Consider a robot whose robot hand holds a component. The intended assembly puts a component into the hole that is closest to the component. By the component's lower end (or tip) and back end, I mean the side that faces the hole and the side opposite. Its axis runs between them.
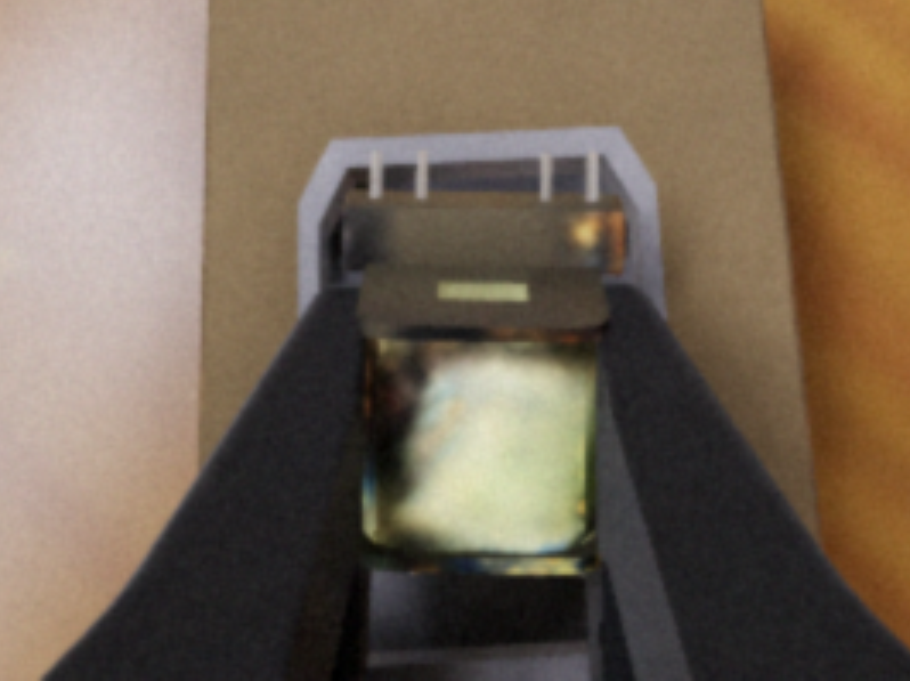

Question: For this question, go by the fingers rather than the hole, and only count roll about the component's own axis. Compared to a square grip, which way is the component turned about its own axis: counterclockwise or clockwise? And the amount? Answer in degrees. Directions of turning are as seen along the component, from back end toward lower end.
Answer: clockwise, 1 degree

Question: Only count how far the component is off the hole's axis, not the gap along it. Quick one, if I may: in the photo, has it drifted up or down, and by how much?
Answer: Up, 2.4 mm

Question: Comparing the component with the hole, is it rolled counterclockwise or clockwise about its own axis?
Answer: clockwise

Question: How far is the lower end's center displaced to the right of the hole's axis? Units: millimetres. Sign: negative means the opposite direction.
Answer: -0.3

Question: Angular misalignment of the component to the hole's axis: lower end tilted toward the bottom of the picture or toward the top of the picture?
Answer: up

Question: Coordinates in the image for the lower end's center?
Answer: [480, 351]

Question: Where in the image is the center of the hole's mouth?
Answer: [485, 396]

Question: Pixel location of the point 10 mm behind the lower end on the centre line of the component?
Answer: [480, 417]

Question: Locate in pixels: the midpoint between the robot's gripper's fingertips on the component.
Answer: [479, 363]

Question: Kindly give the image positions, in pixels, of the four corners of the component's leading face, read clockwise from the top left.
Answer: [348, 143], [621, 147], [613, 560], [340, 556]

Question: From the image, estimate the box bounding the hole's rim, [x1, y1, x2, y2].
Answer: [318, 153, 671, 669]

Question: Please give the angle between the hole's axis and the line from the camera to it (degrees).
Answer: 2 degrees

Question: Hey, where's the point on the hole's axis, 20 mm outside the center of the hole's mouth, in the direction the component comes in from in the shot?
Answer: [484, 386]

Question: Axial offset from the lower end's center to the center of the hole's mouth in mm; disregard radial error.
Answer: Can't tell exactly when looking along the axis: probably 0 to 13 mm. A look from the side would settle it.

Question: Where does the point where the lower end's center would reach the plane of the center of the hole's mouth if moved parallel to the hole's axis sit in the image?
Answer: [481, 358]

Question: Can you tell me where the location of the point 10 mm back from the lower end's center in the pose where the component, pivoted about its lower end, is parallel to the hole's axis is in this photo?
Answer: [480, 342]
